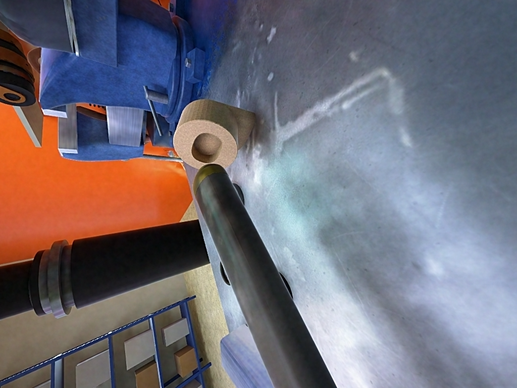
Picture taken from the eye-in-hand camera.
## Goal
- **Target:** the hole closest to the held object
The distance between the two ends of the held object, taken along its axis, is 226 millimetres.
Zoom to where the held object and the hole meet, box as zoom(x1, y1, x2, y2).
zoom(60, 70, 320, 330)
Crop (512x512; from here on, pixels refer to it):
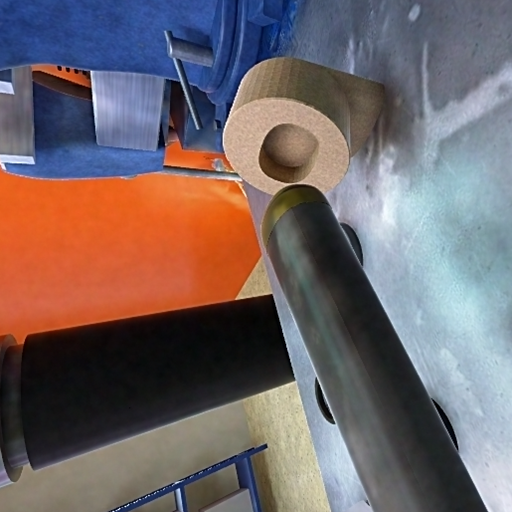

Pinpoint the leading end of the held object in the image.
(289, 210)

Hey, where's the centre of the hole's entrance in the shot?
(288, 155)

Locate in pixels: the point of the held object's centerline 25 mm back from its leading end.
(314, 265)

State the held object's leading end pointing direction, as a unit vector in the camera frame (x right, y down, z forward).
[-0.46, -0.75, 0.47]

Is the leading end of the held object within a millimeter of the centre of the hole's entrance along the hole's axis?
no

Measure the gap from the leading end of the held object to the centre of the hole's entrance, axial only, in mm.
35.9

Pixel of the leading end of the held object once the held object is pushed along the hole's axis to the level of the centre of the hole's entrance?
(297, 148)

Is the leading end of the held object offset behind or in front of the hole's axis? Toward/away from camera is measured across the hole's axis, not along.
in front

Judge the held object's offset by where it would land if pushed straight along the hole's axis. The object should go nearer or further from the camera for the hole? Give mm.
Further, 4.9 mm.

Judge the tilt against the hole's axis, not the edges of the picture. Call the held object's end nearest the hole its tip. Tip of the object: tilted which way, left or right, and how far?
24° to the left

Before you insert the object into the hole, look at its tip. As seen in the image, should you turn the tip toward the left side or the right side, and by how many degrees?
The right side, 24 degrees
